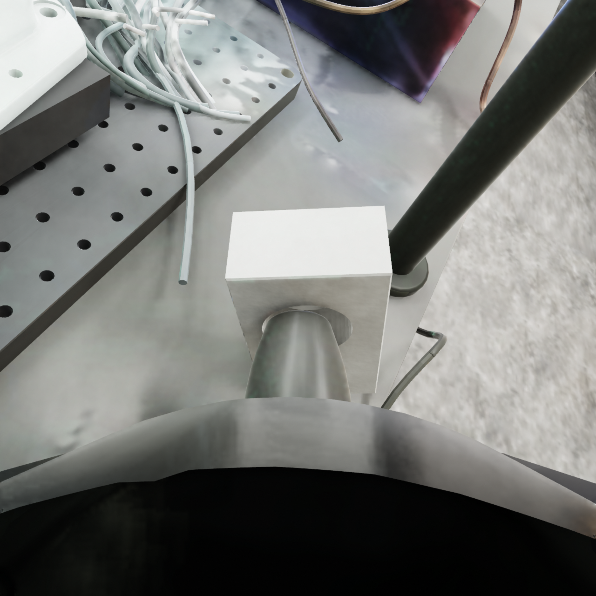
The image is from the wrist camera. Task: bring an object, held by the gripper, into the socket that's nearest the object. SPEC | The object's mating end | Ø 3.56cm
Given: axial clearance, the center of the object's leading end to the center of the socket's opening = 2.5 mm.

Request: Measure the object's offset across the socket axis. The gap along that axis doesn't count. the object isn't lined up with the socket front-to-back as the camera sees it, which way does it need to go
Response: back, away from the camera
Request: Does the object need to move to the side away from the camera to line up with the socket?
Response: Yes
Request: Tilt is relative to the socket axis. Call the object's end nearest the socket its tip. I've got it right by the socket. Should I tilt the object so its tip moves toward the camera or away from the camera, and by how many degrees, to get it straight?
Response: Tip away from the camera, 3°
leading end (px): [298, 323]
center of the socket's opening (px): [307, 330]
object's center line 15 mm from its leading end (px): [298, 358]
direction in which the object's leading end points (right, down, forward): [0.01, -0.85, 0.52]
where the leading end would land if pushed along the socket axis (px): [298, 318]
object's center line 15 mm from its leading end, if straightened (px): [298, 357]
